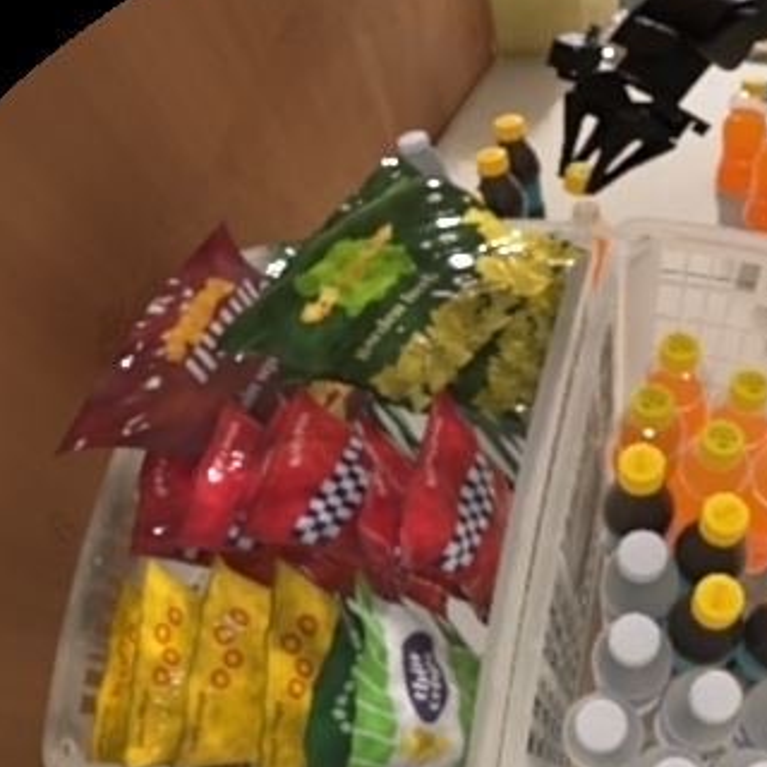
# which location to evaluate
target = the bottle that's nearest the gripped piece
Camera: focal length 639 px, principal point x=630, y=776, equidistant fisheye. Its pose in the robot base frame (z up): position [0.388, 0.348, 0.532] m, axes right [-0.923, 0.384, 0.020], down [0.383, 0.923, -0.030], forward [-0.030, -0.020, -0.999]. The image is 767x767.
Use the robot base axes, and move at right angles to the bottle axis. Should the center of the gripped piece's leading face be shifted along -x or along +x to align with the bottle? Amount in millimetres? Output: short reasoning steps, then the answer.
Move right ≈ 3.6 mm, along [-0.95, 0.32, 0.00]
Move to the far side ≈ 4.2 mm, along [-0.32, -0.95, 0.00]
x: 3.6 × -0.95 + 4.2 × -0.32 = -4.8 mm
Answer: -x, 4.8 mm
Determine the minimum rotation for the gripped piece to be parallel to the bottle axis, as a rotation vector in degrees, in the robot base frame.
[3, 11, 0]
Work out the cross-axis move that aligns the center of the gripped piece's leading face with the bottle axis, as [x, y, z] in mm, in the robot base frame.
[-4.8, -2.8, 0.0]
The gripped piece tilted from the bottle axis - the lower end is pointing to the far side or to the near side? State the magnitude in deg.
near side, 1°
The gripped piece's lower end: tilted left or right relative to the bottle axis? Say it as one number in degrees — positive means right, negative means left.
-12
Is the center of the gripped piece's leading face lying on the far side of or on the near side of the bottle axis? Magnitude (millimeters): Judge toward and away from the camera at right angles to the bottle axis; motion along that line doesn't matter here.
Can't tell exactly from this view: probably between 8.0 mm to the near side and 8.0 mm to the far side. I'd look again from closer, or from another side.
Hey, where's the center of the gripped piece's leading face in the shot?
x=580, y=188
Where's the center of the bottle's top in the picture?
x=585, y=207
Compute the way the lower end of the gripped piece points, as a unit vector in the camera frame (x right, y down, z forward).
[-0.22, 0.06, 0.97]
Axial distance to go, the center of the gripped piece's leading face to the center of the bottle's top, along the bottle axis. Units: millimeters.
Unclear from this far: about 0 to 38 mm. A closer look would help.
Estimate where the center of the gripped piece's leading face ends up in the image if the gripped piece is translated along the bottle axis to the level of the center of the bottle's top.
x=581, y=210
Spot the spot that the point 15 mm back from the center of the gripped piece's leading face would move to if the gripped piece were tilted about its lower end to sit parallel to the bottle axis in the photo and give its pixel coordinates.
x=579, y=174
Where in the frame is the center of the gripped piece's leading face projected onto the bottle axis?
x=584, y=185
